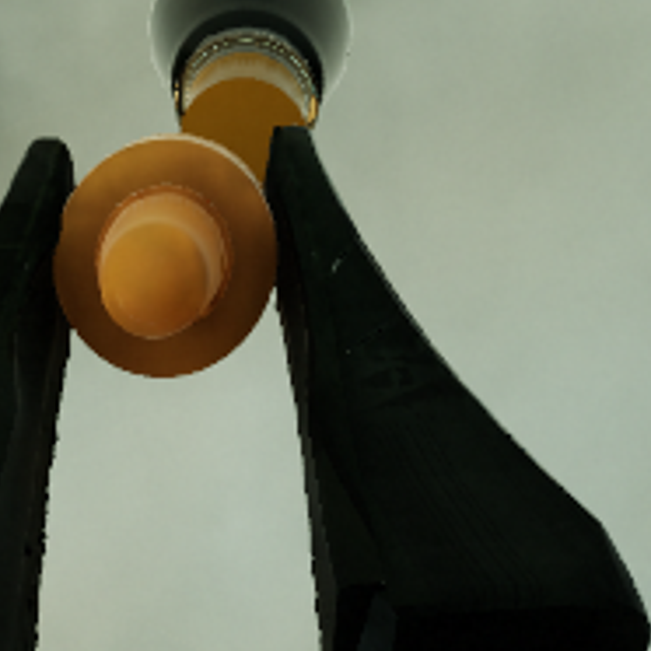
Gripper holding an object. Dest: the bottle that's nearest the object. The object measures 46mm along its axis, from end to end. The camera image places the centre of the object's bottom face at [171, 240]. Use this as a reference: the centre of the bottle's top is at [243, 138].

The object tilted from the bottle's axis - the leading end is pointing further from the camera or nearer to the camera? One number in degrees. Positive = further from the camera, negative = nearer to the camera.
25
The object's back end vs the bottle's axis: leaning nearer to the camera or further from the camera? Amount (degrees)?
25° nearer
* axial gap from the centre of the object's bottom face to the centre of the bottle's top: 40.8 mm
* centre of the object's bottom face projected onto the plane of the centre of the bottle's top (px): [192, 128]
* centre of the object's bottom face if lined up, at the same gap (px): [236, 253]
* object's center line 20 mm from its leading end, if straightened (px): [155, 323]
